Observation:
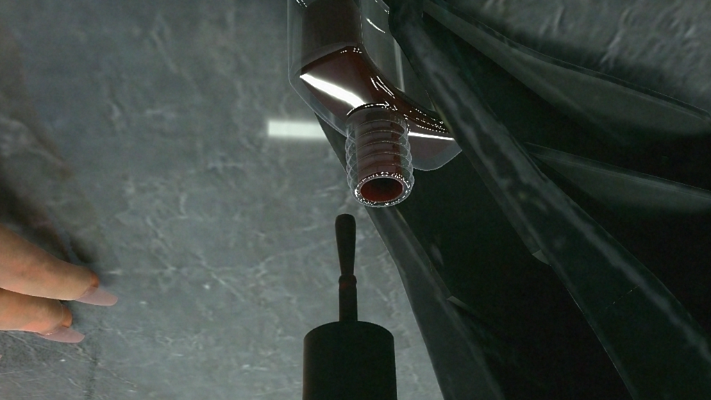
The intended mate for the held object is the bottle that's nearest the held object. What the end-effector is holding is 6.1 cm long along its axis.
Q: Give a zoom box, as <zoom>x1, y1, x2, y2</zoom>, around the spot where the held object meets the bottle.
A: <zoom>210, 160, 450, 400</zoom>
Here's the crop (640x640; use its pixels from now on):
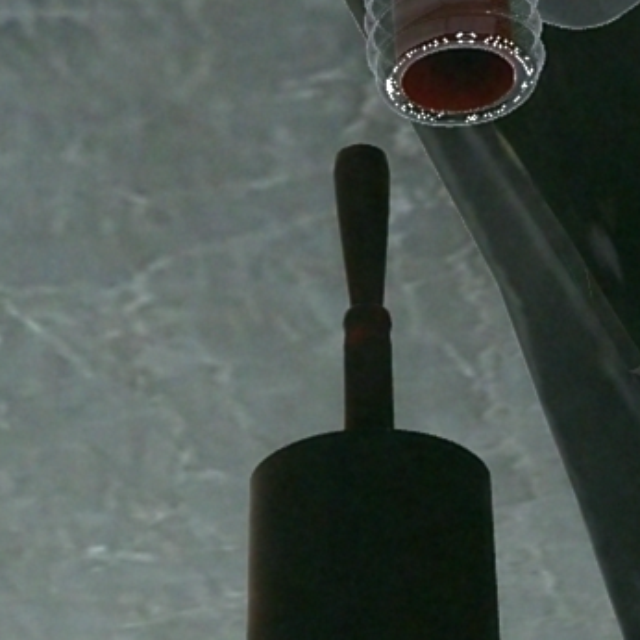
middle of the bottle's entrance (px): (457, 81)
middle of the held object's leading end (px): (361, 153)
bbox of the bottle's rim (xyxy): [402, 49, 512, 111]
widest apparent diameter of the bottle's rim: 110 px
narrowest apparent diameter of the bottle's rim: 62 px
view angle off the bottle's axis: 56 degrees
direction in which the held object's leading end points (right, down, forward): [-0.02, -0.81, 0.59]

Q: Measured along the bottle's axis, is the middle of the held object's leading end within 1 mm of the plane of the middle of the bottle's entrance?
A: yes
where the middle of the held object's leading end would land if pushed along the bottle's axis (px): (360, 148)
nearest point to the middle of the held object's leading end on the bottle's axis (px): (458, 85)
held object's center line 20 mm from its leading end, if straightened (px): (368, 416)

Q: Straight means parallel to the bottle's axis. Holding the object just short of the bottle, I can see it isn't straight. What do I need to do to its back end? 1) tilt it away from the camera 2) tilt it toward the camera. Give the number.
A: 1

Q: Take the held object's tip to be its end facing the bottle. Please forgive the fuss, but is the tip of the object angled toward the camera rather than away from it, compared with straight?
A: No

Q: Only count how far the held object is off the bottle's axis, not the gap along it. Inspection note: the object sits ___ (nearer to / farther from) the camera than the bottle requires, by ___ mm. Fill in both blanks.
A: Farther from, 7.8 mm

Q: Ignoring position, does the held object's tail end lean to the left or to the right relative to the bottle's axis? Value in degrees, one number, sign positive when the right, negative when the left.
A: 0

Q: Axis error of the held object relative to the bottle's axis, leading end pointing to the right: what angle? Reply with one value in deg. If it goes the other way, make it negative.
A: 0
